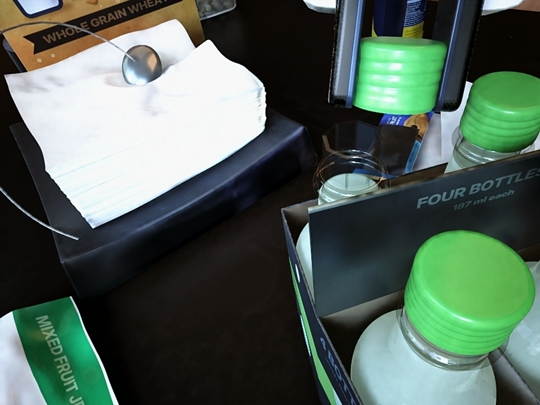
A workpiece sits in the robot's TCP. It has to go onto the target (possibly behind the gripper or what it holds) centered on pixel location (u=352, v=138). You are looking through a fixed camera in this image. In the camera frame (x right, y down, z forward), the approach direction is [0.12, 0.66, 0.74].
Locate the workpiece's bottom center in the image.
(390, 103)
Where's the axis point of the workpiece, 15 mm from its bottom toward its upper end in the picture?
(399, 50)
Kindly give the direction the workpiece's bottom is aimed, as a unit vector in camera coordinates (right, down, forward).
[-0.02, 0.88, 0.48]
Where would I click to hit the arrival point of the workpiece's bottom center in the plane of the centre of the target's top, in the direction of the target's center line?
(386, 134)
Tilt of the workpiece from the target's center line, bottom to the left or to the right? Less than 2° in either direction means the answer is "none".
Left
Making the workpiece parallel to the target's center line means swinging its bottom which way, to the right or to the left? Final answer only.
Right
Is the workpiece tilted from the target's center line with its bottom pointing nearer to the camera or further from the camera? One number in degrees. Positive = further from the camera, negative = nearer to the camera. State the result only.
-21
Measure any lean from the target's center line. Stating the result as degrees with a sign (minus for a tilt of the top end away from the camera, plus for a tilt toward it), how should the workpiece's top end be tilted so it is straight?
+21°
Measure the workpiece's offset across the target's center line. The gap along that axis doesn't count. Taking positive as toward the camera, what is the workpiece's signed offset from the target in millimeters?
-2.6 mm
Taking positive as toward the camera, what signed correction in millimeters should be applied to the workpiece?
+2.6 mm
